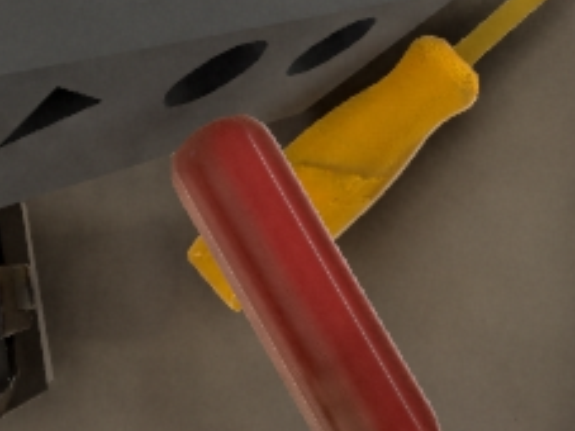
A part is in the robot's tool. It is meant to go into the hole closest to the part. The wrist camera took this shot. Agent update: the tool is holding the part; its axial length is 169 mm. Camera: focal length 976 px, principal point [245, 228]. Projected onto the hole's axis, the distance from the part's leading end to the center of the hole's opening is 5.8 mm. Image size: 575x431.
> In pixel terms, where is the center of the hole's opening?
[215, 74]
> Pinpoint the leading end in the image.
[204, 127]
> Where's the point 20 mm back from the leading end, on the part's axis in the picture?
[266, 235]
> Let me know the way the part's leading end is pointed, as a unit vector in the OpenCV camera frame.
[-0.50, -0.86, 0.10]
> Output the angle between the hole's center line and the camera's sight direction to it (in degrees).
76
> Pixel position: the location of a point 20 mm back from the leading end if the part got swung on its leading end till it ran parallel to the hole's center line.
[266, 236]
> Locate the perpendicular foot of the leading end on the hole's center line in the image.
[233, 106]
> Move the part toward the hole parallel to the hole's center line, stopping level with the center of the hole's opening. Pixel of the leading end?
[186, 96]
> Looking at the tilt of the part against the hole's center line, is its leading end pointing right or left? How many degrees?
0°
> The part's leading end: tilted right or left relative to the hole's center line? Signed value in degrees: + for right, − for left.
0
